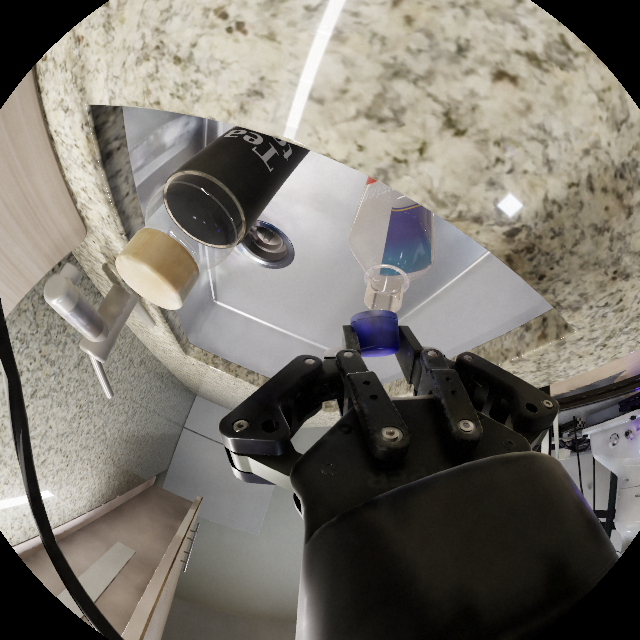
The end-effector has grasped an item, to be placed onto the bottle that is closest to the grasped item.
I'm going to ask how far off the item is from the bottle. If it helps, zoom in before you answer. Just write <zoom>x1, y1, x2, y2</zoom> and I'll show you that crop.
<zoom>320, 260, 420, 360</zoom>
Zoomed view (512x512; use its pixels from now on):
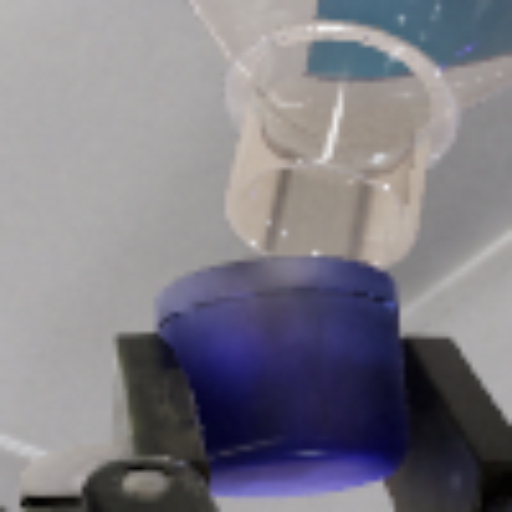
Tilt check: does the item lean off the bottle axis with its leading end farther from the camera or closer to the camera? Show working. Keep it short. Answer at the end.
If it were straight, the item would be seen about 58° from end-on
It's seen about 72° from end-on
Its back end leans 72 - 58 = 14° farther from the camera, so its leading end points closer to the camera
So: Closer
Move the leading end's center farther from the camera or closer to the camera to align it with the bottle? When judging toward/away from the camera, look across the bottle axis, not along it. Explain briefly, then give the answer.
Leading end at (275, 296), bottle at (320, 219)
Gap along the axis ≈ 11.5 mm
Pushed straight on, it lands at (291, 222)
Its miss has a component of 8.7 px farther from the camera
Scale that way ≈ 4.47 px/mm
Offset = 8.7 / 4.47 = 1.9 mm
So: Closer
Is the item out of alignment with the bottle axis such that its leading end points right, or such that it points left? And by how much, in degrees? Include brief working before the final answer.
Leading end at (275, 296)
20 mm back along its center line: (286, 453)
If it were straight, that would be at (244, 436)
The difference has a component of 44.3 px right
At about 8.3 px/mm, that's 44.3 / 8.3 = 5.3 mm
Its back end leans asin(5.3 / 20) = 15° that way, so its leading end points left
So: 15° left
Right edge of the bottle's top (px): (416, 239)
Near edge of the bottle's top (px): (333, 160)
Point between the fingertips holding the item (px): (274, 403)
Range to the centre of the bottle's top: 17.5 cm
